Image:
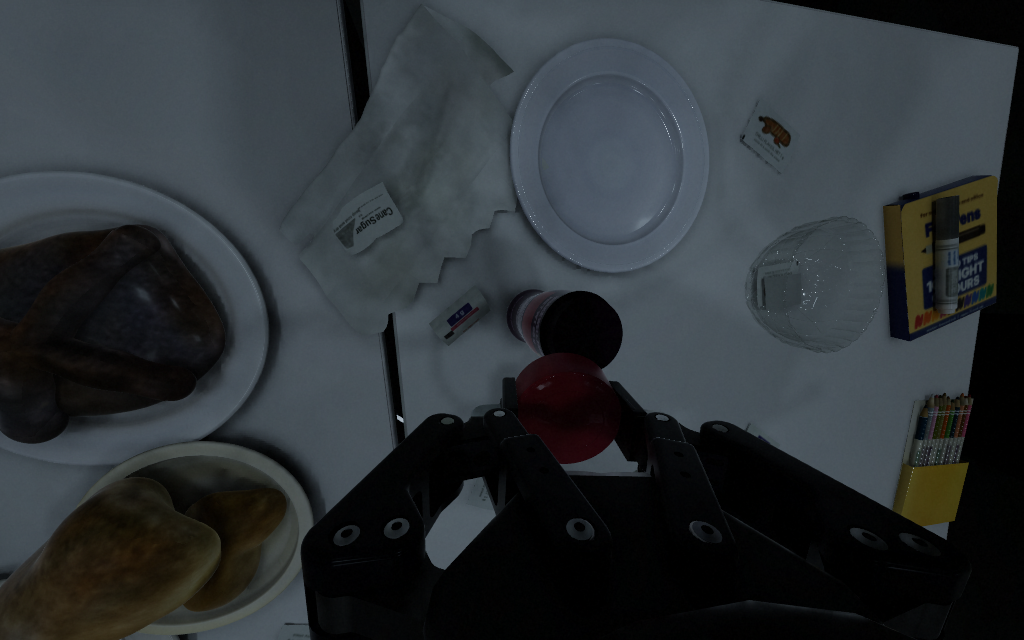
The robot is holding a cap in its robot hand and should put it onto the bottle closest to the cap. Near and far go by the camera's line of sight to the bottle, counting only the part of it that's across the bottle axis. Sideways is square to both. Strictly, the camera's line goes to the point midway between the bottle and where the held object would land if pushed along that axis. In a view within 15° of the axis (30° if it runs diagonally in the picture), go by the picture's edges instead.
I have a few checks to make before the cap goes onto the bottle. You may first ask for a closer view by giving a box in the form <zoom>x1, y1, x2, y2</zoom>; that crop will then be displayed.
<zoom>370, 290, 690, 610</zoom>
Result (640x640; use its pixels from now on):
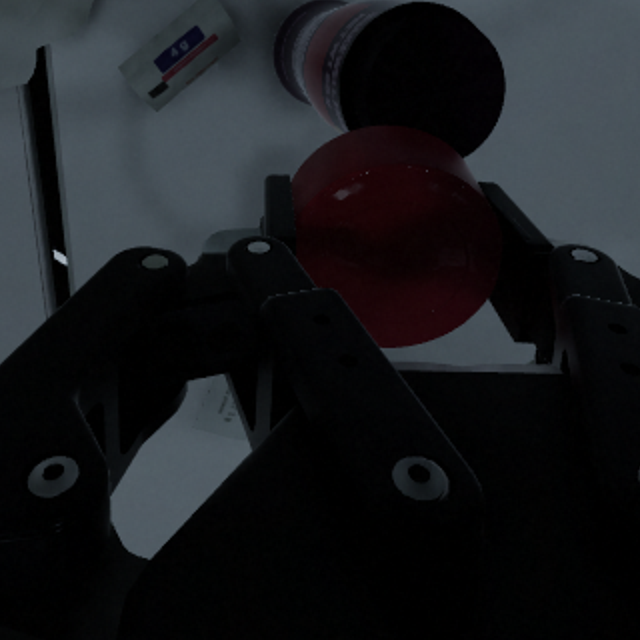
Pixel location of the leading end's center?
[381, 213]
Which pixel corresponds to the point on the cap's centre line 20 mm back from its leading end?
[394, 263]
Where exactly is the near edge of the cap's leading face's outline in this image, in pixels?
[300, 164]
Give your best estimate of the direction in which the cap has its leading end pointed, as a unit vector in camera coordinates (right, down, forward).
[0.00, -0.32, 0.95]
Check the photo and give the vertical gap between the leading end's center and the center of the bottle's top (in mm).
13 mm
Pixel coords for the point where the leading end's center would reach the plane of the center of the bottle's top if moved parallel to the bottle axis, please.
[363, 196]
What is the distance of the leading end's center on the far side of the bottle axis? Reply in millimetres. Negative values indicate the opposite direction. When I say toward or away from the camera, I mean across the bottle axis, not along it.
-3
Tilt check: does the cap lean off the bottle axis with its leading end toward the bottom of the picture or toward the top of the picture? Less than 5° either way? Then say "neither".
up
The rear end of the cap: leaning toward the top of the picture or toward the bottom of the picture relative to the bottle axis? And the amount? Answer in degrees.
down, 17°
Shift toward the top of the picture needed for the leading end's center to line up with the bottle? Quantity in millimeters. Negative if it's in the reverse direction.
35
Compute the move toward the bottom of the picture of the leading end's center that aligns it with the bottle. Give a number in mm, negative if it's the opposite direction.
-35
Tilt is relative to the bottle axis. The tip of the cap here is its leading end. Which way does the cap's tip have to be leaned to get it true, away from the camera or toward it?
Toward
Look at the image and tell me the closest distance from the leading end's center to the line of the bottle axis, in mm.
35 mm
